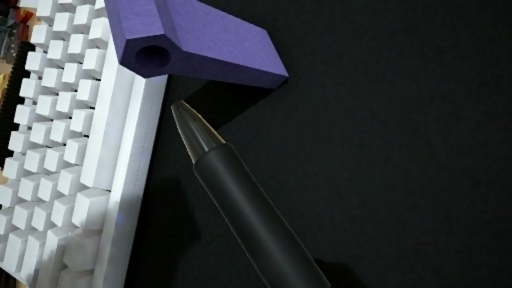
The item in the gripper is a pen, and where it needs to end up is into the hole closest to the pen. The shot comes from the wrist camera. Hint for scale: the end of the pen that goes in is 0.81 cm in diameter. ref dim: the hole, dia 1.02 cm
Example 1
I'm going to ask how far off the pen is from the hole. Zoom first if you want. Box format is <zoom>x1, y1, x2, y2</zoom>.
<zoom>20, 0, 290, 270</zoom>
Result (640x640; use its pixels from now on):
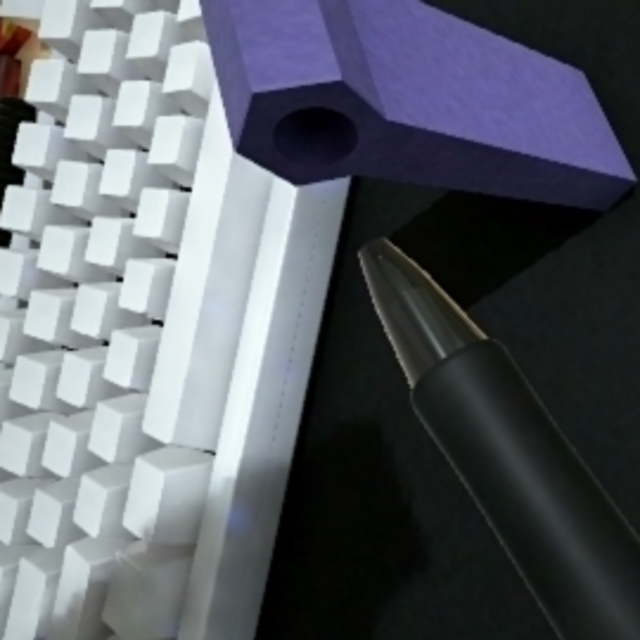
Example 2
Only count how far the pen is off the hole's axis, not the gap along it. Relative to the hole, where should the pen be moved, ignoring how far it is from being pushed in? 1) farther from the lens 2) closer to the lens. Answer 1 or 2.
1
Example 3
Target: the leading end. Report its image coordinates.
(373, 249)
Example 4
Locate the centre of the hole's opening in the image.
(317, 138)
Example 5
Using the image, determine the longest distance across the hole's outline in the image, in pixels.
86
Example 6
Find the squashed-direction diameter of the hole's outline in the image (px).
59
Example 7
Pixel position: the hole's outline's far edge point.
(325, 165)
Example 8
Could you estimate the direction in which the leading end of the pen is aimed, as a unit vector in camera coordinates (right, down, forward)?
[-0.59, -0.78, 0.23]
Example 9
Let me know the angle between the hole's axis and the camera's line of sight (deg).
47.2
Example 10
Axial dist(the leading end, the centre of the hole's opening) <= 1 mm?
No
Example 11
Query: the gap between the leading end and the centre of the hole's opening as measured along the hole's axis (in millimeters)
19.9
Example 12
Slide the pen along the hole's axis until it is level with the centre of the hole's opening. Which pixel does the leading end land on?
(331, 114)
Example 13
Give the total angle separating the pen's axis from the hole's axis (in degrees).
15.1
